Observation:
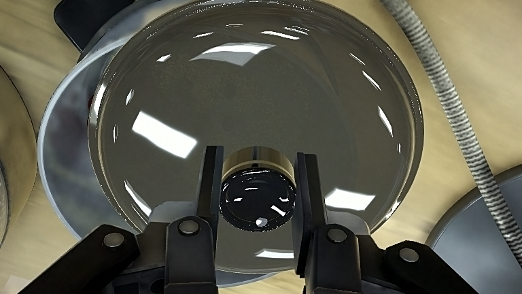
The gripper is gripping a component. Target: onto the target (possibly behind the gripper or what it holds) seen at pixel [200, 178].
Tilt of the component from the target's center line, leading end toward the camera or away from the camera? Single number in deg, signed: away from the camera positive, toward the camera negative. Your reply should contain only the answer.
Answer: -1
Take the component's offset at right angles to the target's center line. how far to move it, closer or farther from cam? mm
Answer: farther, 16.3 mm
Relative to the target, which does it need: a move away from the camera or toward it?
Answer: away
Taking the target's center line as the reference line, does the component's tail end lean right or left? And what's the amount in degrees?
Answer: 1° left
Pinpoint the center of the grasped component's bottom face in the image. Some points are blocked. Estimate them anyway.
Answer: [256, 152]
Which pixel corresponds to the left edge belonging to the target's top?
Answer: [37, 171]
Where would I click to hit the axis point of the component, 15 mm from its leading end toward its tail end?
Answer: [257, 177]
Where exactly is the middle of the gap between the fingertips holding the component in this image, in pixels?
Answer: [257, 173]
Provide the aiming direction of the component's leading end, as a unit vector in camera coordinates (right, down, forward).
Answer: [-0.01, -0.55, 0.83]
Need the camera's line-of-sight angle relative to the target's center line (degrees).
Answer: 36
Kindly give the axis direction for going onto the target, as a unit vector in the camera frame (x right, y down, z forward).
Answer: [-0.03, -0.54, 0.84]
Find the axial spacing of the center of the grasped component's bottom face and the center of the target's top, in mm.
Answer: 4.6
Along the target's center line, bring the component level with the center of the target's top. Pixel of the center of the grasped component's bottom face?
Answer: [256, 146]
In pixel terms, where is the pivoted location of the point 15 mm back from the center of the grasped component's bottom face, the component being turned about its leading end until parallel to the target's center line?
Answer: [257, 176]
